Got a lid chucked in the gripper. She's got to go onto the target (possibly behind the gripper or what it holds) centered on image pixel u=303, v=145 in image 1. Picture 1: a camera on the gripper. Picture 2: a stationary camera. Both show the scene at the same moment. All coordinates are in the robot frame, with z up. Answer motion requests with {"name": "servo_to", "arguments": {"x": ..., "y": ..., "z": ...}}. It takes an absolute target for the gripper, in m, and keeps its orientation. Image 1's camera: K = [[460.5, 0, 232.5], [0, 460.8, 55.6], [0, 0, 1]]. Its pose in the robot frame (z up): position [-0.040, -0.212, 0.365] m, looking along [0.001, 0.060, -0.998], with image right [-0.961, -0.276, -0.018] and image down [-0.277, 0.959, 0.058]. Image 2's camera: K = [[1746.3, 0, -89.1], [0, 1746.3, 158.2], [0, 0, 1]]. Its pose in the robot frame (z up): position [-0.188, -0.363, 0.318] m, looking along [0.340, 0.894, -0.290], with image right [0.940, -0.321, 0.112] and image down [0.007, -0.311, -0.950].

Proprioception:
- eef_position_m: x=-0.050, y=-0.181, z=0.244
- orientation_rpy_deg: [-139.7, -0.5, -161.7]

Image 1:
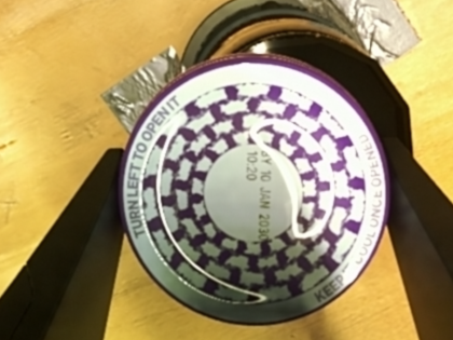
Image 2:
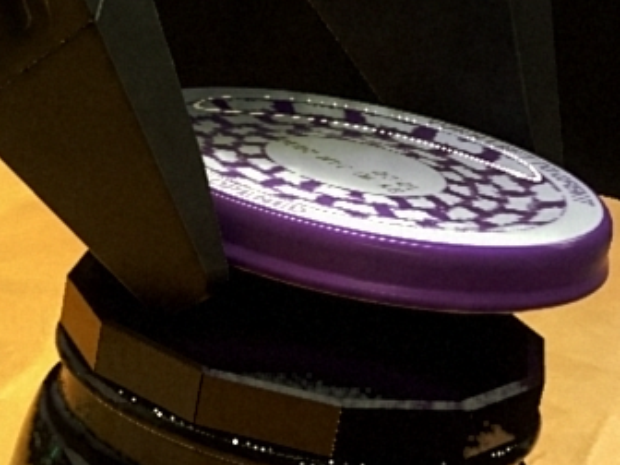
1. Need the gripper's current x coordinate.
-0.050
